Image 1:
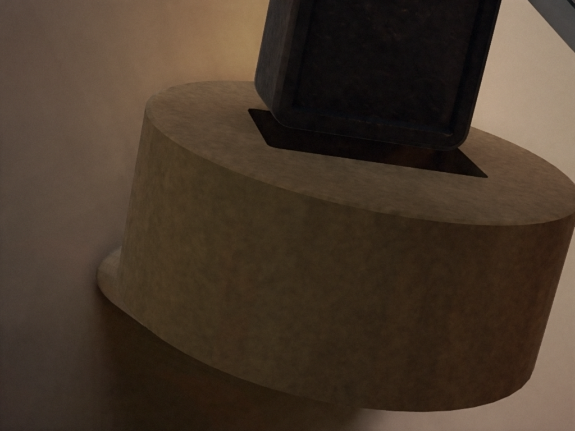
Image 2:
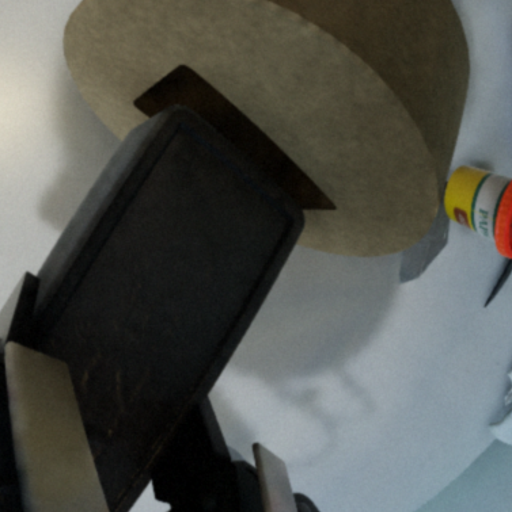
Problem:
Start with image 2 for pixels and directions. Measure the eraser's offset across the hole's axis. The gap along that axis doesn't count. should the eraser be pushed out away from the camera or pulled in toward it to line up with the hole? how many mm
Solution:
pulled in toward the camera, 6 mm
